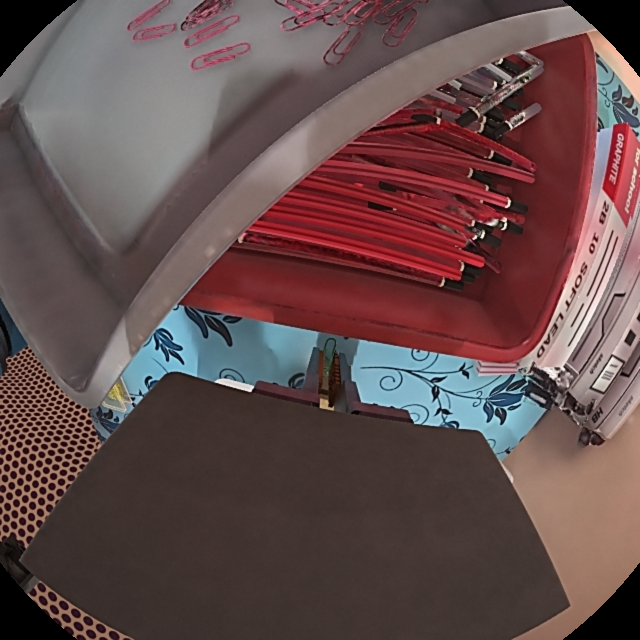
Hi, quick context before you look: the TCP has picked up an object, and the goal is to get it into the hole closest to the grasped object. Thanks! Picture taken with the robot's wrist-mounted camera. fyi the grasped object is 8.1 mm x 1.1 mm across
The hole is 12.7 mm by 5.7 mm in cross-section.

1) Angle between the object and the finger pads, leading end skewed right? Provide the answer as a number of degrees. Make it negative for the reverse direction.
-2

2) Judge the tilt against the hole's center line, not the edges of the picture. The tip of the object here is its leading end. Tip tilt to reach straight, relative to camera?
6° away from the camera.

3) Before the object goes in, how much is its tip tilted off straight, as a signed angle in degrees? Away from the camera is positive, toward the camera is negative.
-6°

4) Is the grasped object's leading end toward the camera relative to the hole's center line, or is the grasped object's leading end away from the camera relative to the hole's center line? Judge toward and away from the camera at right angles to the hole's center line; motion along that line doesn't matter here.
toward

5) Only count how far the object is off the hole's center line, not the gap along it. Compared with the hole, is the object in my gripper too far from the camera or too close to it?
It's too close to the camera.

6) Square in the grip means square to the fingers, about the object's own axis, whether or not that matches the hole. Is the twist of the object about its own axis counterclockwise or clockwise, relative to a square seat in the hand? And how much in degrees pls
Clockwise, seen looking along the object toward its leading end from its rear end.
Unclear from this view: probably between 22° clockwise and 11° counterclockwise. A closer look or another angle would help.

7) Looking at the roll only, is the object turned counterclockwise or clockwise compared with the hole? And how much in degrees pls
Can't tell exactly from this view: somewhere between 23° clockwise and 10° counterclockwise. I'd look again from closer, or from another side.

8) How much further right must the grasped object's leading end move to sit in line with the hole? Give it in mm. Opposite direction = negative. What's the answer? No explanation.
5.6

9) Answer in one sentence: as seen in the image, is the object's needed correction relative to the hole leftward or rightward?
Its needed correction is rightward.
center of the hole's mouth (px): (324, 392)
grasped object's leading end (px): (320, 377)
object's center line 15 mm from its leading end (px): (327, 358)
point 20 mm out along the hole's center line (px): (332, 370)
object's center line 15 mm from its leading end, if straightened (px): (327, 359)
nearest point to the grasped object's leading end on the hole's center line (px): (331, 374)
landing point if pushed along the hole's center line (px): (314, 395)
